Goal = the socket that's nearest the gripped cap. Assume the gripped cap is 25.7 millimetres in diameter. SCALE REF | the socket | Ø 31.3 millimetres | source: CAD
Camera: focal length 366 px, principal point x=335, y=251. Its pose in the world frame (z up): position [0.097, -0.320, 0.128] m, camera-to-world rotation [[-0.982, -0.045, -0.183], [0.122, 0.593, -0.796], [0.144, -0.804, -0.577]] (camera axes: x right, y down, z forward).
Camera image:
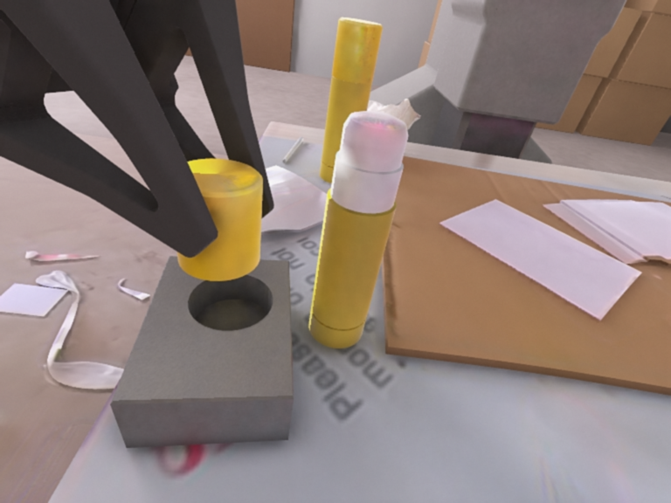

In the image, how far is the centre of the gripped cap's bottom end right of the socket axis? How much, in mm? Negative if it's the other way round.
-3
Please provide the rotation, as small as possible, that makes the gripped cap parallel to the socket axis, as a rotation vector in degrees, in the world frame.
[-2, 0, 0]
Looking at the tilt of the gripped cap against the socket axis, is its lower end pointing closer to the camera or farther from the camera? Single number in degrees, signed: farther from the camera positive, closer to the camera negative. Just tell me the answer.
-2
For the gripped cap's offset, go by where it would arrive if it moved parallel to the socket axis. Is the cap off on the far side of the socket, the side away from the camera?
No
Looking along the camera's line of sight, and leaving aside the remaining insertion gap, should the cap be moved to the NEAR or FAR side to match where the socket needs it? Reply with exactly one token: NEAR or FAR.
FAR
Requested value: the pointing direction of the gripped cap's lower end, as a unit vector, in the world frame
[0.00, 0.03, -1.00]
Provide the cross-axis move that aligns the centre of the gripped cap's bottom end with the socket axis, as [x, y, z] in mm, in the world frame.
[-2.6, -5.8, 0.0]
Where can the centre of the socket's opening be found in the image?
x=231, y=299
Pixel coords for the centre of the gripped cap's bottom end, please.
x=220, y=256
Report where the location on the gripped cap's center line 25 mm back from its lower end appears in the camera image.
x=217, y=186
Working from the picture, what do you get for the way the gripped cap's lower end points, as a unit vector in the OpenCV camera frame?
[-0.15, 0.82, 0.55]
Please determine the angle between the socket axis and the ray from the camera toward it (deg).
46°
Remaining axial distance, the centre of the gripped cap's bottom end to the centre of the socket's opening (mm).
25 mm
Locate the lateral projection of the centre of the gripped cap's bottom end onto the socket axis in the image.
x=230, y=246
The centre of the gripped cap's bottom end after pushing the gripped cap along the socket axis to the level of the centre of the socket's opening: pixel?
x=222, y=310
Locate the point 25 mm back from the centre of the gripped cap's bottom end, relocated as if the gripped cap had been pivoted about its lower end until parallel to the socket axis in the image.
x=217, y=187
